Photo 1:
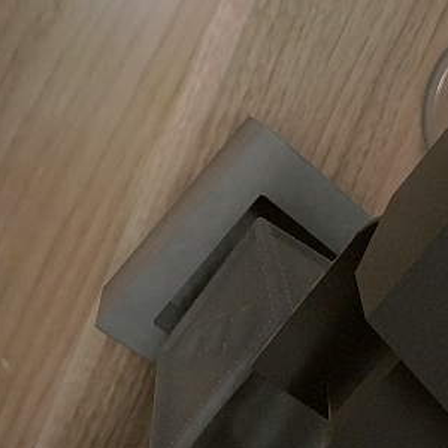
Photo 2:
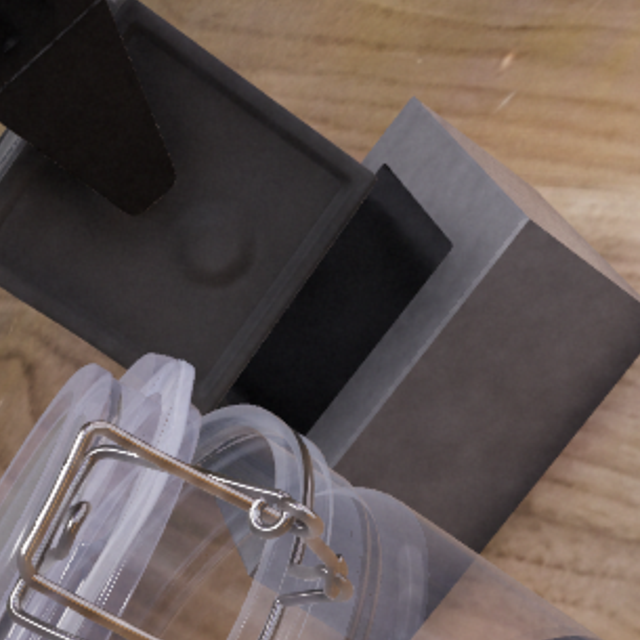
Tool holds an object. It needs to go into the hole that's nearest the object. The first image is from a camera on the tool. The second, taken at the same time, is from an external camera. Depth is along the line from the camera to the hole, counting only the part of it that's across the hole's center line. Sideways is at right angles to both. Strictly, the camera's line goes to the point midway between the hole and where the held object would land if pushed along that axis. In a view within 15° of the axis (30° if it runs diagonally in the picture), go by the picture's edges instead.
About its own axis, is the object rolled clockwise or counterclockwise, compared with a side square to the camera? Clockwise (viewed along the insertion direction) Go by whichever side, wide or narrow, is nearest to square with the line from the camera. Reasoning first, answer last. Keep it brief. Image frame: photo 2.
Across its leading end, its midline runs from [189, 396] to [355, 162]
Square to the camera, that would run from [190, 397] to [354, 161]
So it's rolled about 2° clockwise
=> Clockwise

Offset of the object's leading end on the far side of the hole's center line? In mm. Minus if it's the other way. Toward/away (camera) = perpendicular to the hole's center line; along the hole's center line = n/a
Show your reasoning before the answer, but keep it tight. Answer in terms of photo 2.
Photo 2: leading end at [272, 279], hole at [328, 316]
Photo 1: leading end at [277, 323], hole at [269, 304]
Let g be the gap along the axis, d the offset away from photo 2's camera, and s the offset downward in photo 2
s ≈ 0.4 mm
In photo 2 it looks 12.7 mm out along the axis: 0.93 g + 0.36 d = 12.7
In photo 1 it looks -0.3 mm across the axis (right is positive): -0.84 d + 0.55 s = -0.3
Solving: g = 13.4 mm, d = 0.6 mm
=> +0.6

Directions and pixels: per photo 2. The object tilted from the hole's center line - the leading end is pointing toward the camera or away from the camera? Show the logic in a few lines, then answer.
If it were straight, the object would be seen about 70° from end-on
It's seen about 79° from end-on
Its tail end leans 79 - 70 = 9° away from the camera, so its leading end points toward the camera
=> Toward

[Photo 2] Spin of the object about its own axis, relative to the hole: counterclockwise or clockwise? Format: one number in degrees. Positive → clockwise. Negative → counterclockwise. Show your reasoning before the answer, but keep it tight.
Across its leading end, its midline runs from [189, 396] to [355, 162]
Matched to the hole, that would run from [188, 392] to [357, 164]
So it's rolled about 6° counterclockwise
=> -6
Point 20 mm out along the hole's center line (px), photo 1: [282, 330]
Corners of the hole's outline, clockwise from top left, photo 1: [261, 192], [376, 287], [276, 404], [151, 322]
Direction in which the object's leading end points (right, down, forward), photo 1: [-0.18, -0.35, 0.92]
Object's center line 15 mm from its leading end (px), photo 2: [208, 234]
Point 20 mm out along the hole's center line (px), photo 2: [247, 259]
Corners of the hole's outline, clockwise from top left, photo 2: [384, 161], [454, 245], [268, 483], [216, 378]
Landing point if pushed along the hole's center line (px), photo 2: [326, 317]
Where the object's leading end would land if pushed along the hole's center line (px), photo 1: [269, 306]
